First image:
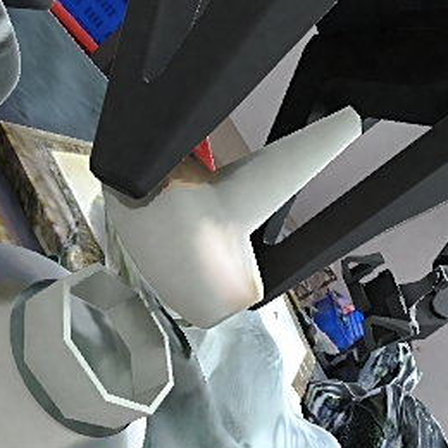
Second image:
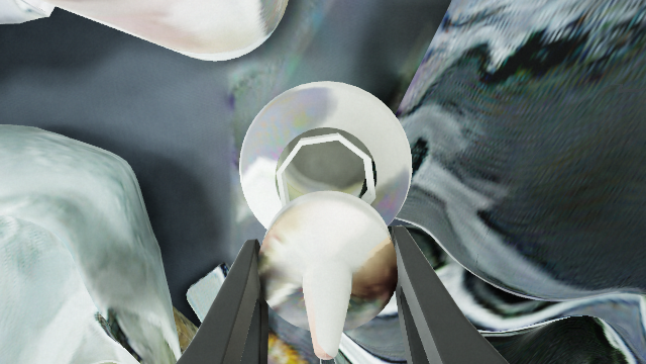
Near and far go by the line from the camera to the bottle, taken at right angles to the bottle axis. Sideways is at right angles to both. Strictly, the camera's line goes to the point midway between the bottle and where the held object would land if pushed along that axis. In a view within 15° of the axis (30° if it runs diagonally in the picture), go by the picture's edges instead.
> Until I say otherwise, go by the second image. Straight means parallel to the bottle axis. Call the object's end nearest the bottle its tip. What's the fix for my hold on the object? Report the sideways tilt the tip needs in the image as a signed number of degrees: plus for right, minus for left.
-2°
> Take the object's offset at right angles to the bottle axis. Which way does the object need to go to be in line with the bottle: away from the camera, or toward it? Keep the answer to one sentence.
It needs to go toward the camera.
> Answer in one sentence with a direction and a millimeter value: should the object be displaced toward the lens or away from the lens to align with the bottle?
It should be displaced 17.1 mm toward the lens.
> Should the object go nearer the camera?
Yes
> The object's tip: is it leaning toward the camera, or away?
toward
